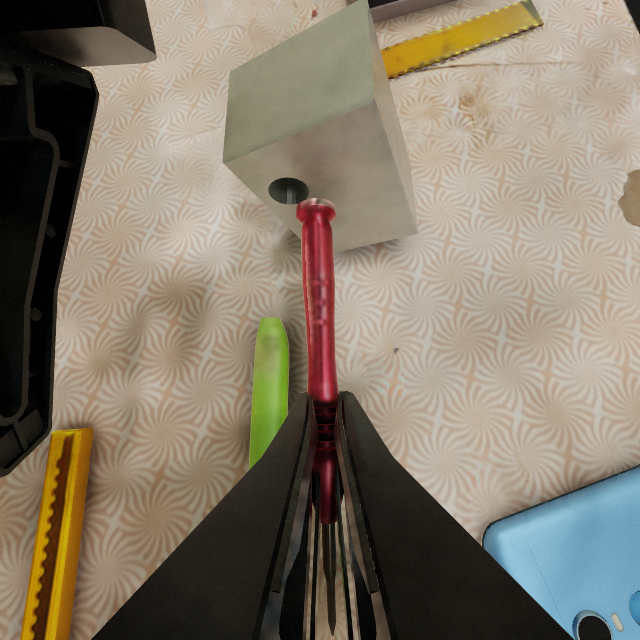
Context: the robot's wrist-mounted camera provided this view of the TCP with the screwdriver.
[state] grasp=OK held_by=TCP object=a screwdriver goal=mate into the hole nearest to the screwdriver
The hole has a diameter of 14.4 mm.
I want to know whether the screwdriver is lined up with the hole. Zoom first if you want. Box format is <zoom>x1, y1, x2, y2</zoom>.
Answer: <zoom>200, 170, 400, 370</zoom>
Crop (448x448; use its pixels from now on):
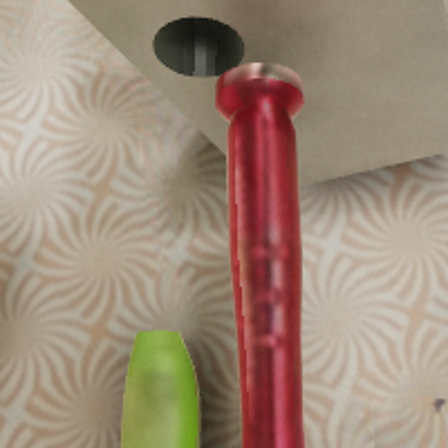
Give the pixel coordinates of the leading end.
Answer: (258, 83)
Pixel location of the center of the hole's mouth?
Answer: (199, 48)
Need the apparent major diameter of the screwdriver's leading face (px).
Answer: 89 px
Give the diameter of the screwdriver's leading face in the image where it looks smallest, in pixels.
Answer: 51 px
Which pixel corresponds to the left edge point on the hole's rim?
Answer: (152, 47)
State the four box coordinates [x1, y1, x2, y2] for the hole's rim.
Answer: [152, 16, 244, 77]
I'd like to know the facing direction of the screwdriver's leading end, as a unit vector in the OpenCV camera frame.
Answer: [-0.04, -0.97, 0.23]
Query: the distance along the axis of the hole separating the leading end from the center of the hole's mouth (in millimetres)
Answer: 8.1 mm
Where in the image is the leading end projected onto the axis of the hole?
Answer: (198, 93)
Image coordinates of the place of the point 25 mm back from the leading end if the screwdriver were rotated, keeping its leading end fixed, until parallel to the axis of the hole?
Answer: (260, 234)
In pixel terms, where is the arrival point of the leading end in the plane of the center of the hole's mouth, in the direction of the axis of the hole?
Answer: (258, 38)
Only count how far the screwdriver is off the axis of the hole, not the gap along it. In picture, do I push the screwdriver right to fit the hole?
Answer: No
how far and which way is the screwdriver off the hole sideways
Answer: 9.3 mm right
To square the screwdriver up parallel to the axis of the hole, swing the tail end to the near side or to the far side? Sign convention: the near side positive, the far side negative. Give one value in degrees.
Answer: +3
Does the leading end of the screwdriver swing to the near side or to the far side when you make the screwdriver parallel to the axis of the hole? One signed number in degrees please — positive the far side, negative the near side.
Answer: +3
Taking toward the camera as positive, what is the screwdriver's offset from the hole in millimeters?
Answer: 2.9 mm
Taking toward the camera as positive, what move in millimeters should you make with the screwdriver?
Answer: -2.9 mm
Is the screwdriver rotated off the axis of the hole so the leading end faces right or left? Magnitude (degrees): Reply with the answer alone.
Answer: left, 2°
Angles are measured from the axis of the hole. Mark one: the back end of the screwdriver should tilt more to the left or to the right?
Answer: left
